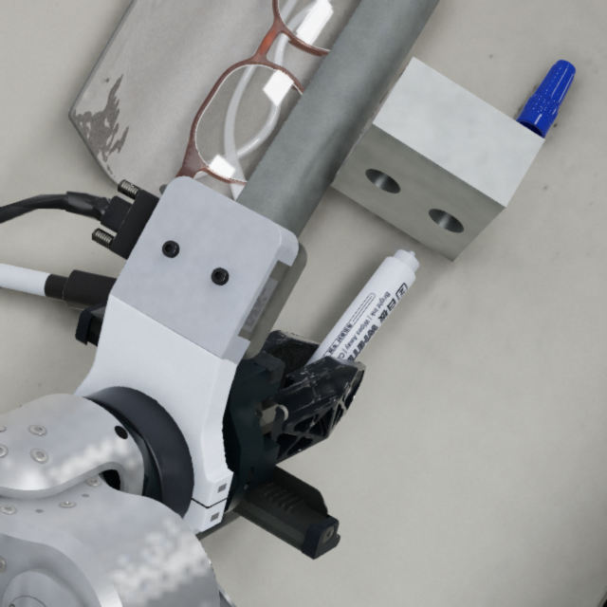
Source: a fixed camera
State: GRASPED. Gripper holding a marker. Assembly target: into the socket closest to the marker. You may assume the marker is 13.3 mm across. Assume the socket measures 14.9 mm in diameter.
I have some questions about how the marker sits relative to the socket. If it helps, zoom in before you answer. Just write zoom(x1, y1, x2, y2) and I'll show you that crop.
zoom(220, 130, 490, 400)
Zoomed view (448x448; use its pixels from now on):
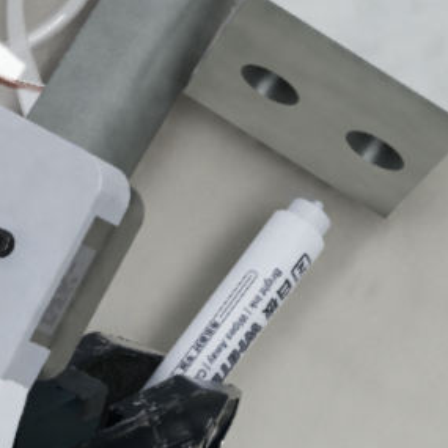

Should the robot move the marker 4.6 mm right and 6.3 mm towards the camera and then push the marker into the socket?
No. That move goes the wrong way. Tilt the marker's rear end 6° right, pivoting on its leading end. Move the marker 4.6 mm right and 6.3 mm away from the camera. Then slide it straight in.

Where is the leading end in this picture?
[320, 202]

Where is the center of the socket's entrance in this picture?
[374, 150]

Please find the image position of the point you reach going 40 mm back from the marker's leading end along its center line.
[217, 339]

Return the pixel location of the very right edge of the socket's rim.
[403, 167]

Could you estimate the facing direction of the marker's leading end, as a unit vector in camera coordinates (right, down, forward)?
[0.58, -0.76, 0.31]

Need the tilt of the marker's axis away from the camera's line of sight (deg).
69°

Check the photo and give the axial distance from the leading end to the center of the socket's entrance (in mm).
19.8 mm

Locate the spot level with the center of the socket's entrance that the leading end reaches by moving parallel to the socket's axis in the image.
[362, 131]

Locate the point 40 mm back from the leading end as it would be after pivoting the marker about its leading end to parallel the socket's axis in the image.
[233, 349]
